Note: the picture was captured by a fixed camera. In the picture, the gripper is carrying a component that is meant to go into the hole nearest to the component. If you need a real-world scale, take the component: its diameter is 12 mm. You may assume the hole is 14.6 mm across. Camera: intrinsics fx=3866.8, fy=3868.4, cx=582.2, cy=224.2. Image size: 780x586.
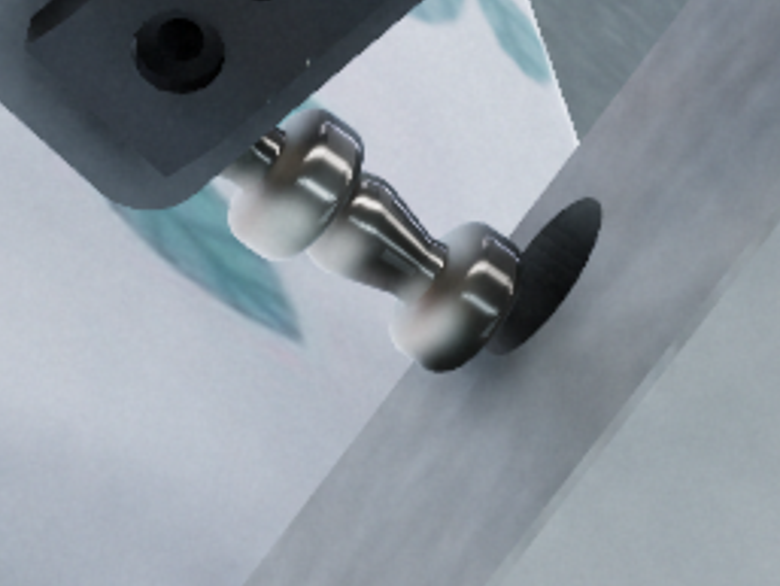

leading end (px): [485, 316]
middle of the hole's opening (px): [542, 276]
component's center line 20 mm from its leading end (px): [281, 173]
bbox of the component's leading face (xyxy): [437, 253, 533, 380]
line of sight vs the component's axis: 72°
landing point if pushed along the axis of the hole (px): [499, 326]
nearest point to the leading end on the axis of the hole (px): [528, 266]

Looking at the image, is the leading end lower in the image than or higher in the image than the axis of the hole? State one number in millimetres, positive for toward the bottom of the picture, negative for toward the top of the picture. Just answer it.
5.1

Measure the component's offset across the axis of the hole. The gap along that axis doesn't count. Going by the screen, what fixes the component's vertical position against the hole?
Bring it higher

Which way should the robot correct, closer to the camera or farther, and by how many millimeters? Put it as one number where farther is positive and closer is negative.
-1.6 mm

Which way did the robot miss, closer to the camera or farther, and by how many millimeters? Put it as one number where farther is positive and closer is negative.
+1.6 mm
